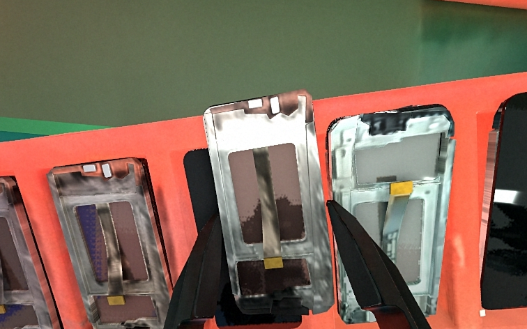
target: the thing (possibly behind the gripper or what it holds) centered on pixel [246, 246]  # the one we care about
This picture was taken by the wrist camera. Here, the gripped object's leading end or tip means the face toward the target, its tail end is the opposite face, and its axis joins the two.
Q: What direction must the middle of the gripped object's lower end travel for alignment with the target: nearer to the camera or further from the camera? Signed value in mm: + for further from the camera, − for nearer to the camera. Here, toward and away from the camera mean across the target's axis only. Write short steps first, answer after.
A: Leading end at (271, 212), target at (246, 246)
Gap along the axis ≈ 3.4 mm
Pushed straight on, it lands at (271, 209)
Its miss has a component of 39.3 px nearer to the camera
Scale that way ≈ 1.22 px/mm
Offset = 39.3 / 1.22 = 32.2 mm
=> 32.2
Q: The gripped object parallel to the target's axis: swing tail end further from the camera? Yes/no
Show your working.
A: If it were straight, the gripped object would be seen about 27° from end-on
It's seen about 25° from end-on
Its tail end leans 27 - 25 = 2° nearer to the camera, so its leading end points further from the camera
=> yes
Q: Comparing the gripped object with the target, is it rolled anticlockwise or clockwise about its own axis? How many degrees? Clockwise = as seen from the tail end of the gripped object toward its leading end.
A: 1 deg anticlockwise
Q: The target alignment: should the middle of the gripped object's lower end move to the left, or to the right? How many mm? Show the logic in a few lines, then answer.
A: Leading end at (271, 212), target at (246, 246)
Gap along the axis ≈ 3.4 mm
Pushed straight on, it lands at (271, 209)
Its miss has a component of 21.2 px to the right
Scale that way ≈ 1.33 px/mm
Offset = 21.2 / 1.33 = 15.9 mm
=> 15.9 mm left
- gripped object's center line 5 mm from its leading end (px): (271, 215)
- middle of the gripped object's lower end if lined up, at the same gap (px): (245, 249)
